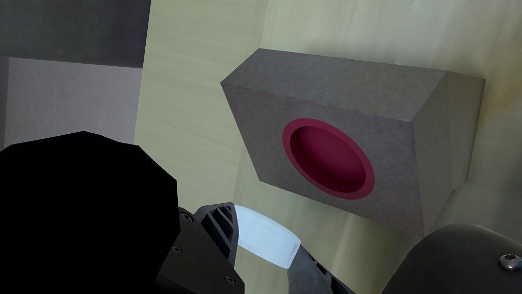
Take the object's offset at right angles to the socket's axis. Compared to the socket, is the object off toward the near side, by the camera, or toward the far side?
Toward the far side, 18.2 mm.
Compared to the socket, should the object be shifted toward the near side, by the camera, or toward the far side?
Toward the near side, 18.2 mm.
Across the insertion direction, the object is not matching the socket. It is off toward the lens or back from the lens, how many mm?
Back from the lens, 18.2 mm.
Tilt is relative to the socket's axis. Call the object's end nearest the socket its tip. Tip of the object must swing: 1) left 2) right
2
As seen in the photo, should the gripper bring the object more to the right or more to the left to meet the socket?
It should bring it more to the right.
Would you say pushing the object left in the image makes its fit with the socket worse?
Yes
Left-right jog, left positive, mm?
-2.8 mm
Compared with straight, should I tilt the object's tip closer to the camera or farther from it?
Farther from the camera.
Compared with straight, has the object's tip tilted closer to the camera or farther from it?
Closer to the camera.
